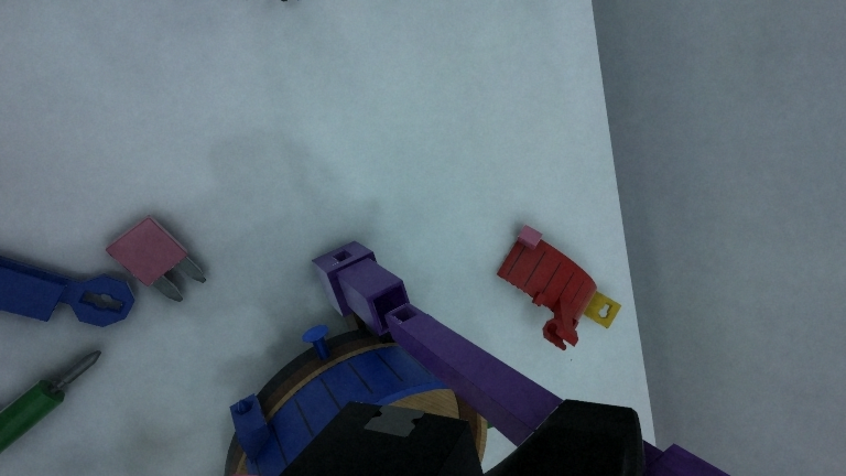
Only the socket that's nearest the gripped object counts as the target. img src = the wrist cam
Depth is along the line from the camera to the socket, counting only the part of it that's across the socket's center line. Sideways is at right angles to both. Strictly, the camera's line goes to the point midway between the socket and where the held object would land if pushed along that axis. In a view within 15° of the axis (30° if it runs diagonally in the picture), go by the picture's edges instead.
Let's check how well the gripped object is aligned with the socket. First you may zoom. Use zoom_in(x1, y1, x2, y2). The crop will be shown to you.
zoom_in(350, 260, 470, 380)
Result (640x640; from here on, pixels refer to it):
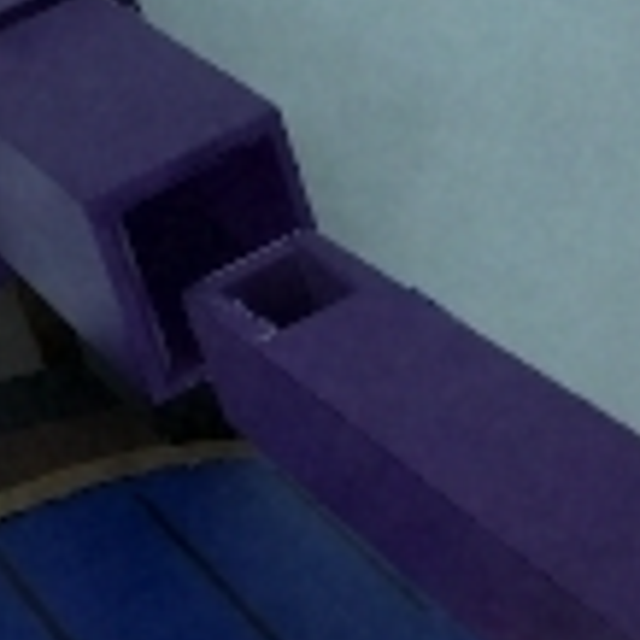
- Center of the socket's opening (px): (218, 256)
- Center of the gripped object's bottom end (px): (248, 308)
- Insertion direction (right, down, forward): [-0.49, -0.21, 0.85]
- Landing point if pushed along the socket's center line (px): (205, 273)

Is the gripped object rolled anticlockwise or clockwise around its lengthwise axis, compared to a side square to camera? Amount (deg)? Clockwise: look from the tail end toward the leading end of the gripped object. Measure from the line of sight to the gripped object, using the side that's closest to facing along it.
Clockwise, 30.5 degrees

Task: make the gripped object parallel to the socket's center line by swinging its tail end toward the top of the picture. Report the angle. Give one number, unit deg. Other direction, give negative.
-1.4

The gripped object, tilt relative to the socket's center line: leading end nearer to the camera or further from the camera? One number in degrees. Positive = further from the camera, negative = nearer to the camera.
5.8

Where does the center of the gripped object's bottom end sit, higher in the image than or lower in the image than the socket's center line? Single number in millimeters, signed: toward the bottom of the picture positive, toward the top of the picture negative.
2.4
